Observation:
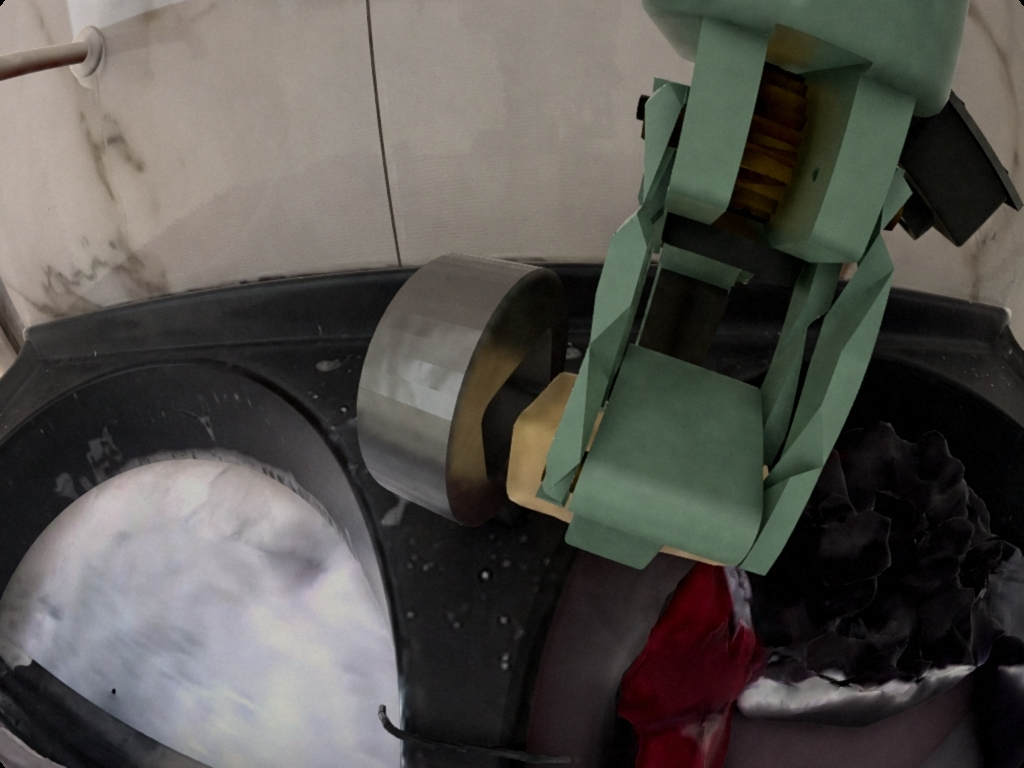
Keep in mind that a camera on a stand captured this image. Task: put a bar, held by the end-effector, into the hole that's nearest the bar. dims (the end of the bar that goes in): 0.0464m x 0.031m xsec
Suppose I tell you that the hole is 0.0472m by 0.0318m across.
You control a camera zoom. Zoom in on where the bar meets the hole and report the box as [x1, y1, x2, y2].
[340, 240, 700, 600]
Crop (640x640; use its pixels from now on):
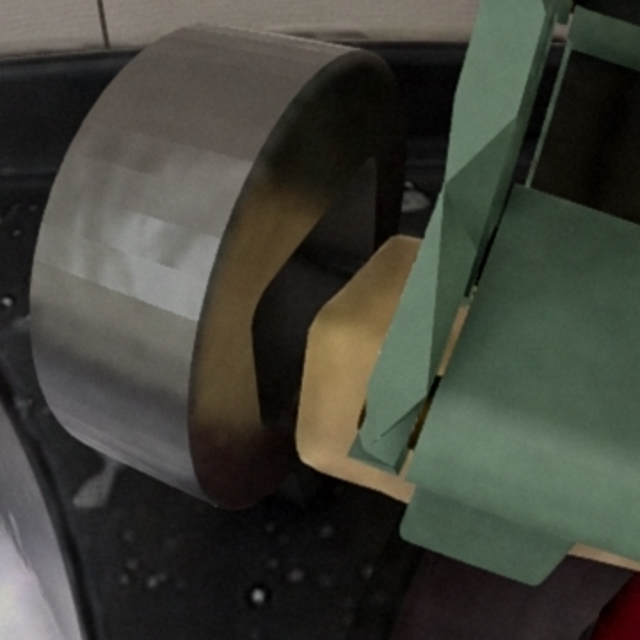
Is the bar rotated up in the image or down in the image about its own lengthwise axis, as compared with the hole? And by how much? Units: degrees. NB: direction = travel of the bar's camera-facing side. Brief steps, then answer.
Across its leading end, its midline runs from (332, 397) to (352, 267)
Matched to the hole, that would run from (341, 383) to (343, 279)
So it's rolled about 19° up in the image
Answer: Up, 19°
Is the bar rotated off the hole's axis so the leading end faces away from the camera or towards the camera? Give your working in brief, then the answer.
If it were straight, the bar would be seen about 74° from end-on
It's seen about 76° from end-on
Its tail end leans 76 - 74 = 2° away from the camera, so its leading end points towards the camera
Answer: Towards
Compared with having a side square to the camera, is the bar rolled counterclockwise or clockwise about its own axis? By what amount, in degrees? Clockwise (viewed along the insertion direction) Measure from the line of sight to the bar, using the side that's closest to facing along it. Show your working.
Across its leading end, its midline runs from (332, 397) to (352, 267)
Square to the camera, that would run from (320, 407) to (363, 263)
So it's rolled about 30° counterclockwise
Answer: Counterclockwise, 30°
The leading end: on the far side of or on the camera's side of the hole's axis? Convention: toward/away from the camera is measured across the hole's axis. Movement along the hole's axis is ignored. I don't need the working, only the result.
Far side
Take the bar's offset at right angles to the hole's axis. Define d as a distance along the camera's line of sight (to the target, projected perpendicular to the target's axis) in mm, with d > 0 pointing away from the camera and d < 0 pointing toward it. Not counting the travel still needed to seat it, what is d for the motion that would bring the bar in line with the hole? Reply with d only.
-7.3
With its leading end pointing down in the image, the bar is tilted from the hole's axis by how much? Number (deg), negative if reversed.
2
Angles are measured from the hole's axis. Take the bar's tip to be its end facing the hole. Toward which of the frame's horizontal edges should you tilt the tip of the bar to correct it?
Toward the top edge
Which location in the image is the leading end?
(342, 335)
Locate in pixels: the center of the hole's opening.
(322, 288)
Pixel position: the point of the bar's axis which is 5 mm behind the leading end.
(368, 343)
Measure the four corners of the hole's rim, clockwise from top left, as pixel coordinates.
(377, 144), (372, 274), (262, 442), (248, 309)
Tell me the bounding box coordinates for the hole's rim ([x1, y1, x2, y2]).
[248, 144, 377, 442]
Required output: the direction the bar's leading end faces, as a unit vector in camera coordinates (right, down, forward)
[-0.92, -0.25, 0.32]
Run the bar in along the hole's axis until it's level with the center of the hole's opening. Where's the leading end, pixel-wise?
(322, 328)
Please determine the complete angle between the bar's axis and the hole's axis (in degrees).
3°
